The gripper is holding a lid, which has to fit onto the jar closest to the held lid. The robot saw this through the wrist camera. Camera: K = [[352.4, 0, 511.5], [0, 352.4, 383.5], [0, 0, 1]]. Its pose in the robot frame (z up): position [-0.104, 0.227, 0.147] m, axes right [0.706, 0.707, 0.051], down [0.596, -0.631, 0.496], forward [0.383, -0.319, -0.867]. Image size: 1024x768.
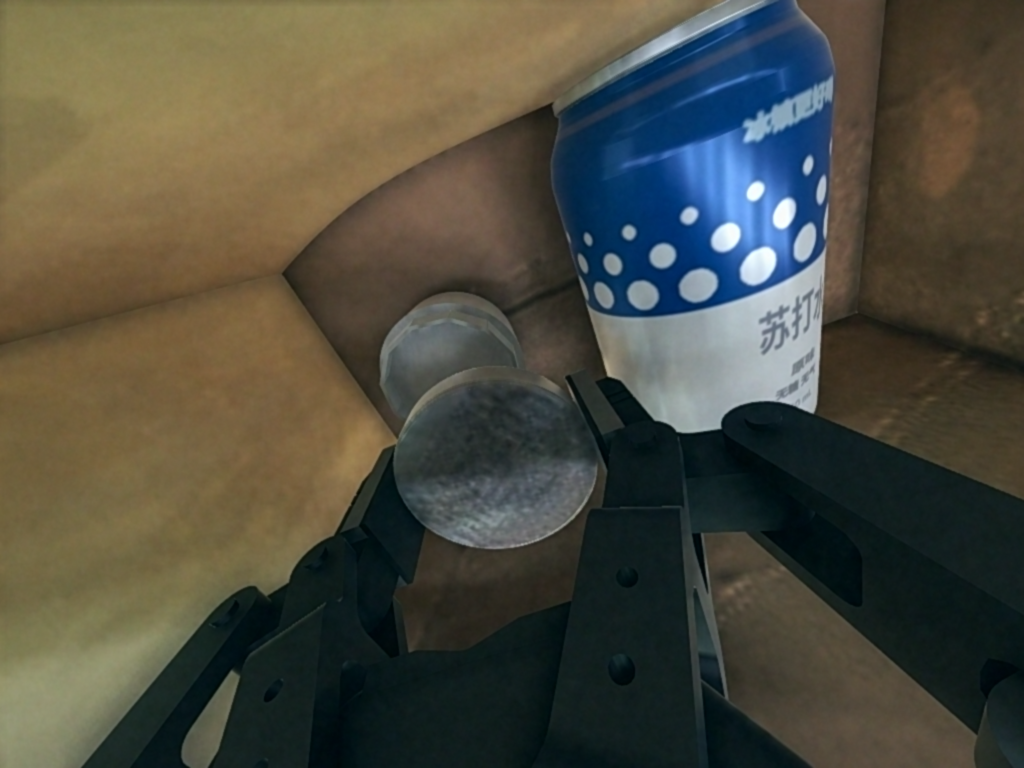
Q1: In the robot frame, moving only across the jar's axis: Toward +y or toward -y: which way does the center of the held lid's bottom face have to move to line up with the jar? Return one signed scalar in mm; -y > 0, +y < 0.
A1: +5.1

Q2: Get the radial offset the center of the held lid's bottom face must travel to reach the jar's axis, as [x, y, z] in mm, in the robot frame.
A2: [-16.9, -5.1, 0.0]

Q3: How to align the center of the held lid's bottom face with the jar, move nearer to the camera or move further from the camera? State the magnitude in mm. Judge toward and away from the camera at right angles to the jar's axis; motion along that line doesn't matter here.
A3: nearer, 6.5 mm

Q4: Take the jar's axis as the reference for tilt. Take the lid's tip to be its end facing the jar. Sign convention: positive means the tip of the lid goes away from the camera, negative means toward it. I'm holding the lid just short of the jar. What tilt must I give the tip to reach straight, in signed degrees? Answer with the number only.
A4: -7
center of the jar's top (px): (451, 385)
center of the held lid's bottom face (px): (496, 451)
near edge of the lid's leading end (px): (507, 364)
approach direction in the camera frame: [-0.05, -0.50, 0.87]
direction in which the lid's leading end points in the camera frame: [-0.04, -0.39, 0.92]
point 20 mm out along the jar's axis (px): (445, 417)
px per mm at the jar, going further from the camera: 2.4
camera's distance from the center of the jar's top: 12.8 cm
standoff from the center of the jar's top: 26.7 mm
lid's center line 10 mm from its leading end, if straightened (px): (497, 475)
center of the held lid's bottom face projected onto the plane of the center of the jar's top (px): (495, 403)
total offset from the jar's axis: 17.6 mm
